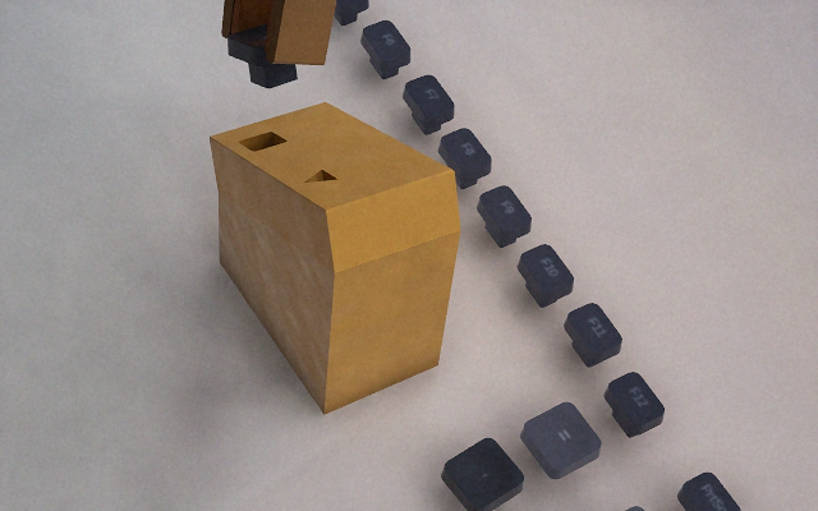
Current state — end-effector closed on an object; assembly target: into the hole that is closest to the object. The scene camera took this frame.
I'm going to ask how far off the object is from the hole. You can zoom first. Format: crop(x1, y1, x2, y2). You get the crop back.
crop(180, 40, 360, 220)
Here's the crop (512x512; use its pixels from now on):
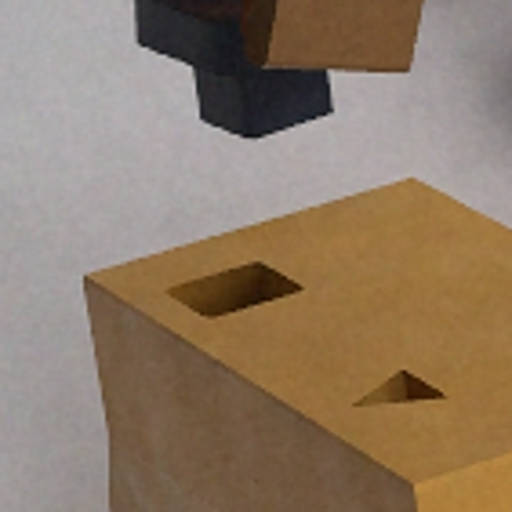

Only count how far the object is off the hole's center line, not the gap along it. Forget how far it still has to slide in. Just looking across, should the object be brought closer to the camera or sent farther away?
farther away

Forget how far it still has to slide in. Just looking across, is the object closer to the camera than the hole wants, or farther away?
closer

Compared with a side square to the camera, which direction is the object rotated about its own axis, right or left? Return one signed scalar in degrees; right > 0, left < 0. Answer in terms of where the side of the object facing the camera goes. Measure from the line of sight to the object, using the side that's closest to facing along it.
30

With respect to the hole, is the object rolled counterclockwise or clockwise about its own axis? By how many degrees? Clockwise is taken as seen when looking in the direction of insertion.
Counterclockwise, 6°

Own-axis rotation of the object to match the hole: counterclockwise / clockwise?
Clockwise

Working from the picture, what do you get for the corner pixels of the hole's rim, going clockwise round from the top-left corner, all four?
(160,290), (258,260), (307,289), (208,319)

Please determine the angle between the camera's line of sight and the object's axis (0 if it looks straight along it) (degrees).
71°

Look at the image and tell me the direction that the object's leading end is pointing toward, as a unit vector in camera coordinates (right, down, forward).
[0.10, 0.90, 0.42]

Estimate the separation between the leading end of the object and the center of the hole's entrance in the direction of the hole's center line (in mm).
17 mm

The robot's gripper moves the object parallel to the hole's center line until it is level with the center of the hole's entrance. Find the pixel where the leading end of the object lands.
(295,306)
